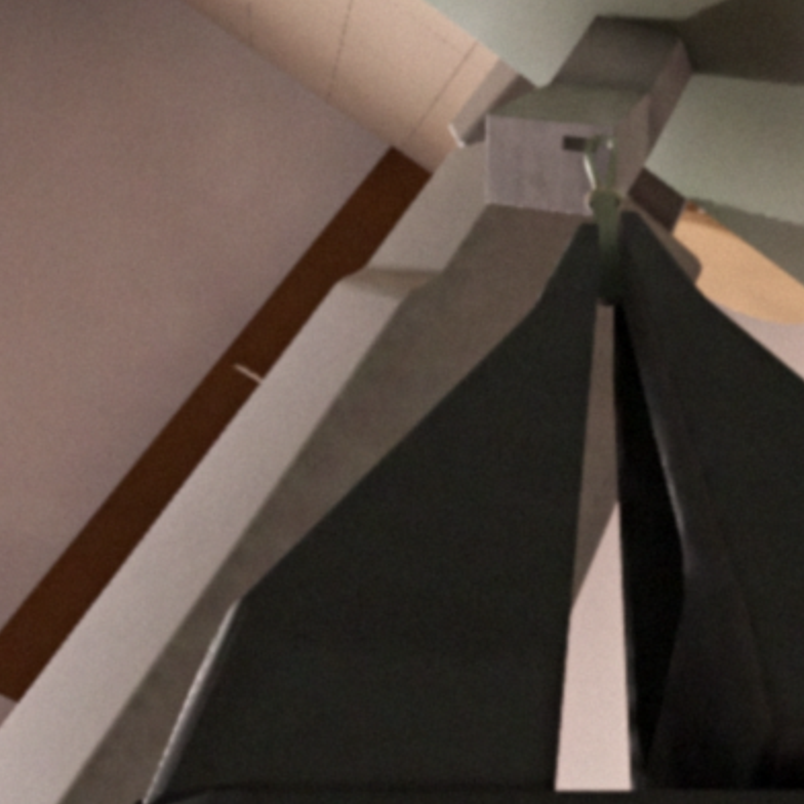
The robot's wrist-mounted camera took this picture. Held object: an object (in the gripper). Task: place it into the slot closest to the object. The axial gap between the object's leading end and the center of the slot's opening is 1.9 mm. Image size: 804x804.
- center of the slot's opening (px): [579, 144]
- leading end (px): [600, 139]
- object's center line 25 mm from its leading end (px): [602, 170]
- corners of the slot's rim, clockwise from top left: [562, 135], [597, 138], [596, 153], [562, 149]
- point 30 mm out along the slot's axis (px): [543, 177]
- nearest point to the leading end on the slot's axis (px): [577, 146]
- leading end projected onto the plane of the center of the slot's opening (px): [602, 137]

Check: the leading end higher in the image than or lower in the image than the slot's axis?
higher

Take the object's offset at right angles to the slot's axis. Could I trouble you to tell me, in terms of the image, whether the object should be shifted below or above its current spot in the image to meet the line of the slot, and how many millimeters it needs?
Below, 2.2 mm

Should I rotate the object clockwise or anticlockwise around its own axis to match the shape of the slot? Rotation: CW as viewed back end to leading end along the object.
clockwise

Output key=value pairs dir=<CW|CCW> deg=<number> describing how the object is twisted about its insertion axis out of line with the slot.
dir=CCW deg=6

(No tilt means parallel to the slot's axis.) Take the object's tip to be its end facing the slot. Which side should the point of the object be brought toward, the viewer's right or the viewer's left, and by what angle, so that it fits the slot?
The viewer's right, 15°

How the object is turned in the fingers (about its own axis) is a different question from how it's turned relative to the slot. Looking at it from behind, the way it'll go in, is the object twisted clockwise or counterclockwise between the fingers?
counterclockwise

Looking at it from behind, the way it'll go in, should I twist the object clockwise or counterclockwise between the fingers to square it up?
clockwise

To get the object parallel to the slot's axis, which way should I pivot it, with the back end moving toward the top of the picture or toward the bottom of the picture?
up
